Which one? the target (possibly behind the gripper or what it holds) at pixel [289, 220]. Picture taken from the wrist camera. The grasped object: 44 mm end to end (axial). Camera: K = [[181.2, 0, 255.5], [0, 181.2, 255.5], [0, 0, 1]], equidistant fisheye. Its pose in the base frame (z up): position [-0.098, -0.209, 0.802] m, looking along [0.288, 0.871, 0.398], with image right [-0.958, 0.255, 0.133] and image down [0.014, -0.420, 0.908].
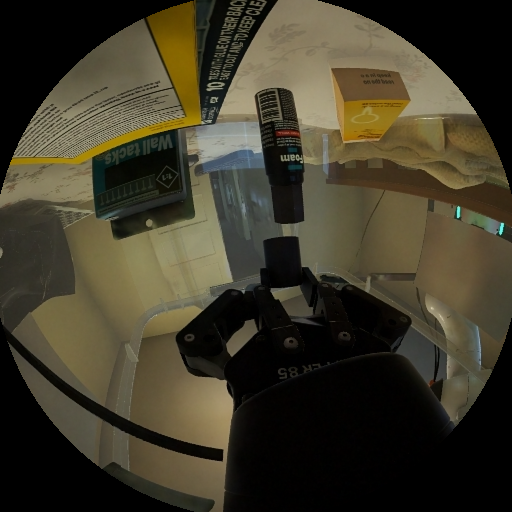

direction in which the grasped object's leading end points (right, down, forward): [-0.10, -0.99, 0.07]
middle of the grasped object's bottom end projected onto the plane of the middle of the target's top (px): (278, 221)
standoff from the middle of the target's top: 17.7 mm

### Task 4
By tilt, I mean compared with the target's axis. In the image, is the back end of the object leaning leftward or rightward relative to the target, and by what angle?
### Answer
Rightward, 2°

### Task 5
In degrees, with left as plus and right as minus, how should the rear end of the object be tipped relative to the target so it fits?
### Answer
+2°

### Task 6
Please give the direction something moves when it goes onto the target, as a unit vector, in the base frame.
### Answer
[0.00, 0.00, -1.00]

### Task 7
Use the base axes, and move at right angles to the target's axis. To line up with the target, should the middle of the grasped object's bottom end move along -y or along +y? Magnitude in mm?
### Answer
Can't tell exactly from this view: somewhere between 10.0 mm -y and 6.0 mm +y. I'd look again from closer, or from another side.
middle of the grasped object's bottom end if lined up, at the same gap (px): (291, 238)

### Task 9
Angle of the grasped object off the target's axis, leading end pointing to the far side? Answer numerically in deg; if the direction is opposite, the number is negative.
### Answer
28

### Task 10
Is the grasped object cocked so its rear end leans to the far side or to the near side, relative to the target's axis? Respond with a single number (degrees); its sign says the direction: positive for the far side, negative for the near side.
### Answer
-28

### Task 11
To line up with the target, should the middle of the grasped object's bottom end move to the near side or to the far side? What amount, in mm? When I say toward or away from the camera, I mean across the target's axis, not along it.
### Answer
Hard to tell from this view: somewhere between 11.0 mm to the near side and 6.0 mm to the far side. I'd look again from closer, or from another side.

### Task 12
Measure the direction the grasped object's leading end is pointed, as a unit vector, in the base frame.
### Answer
[0.10, 0.45, -0.89]
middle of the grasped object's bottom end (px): (280, 239)
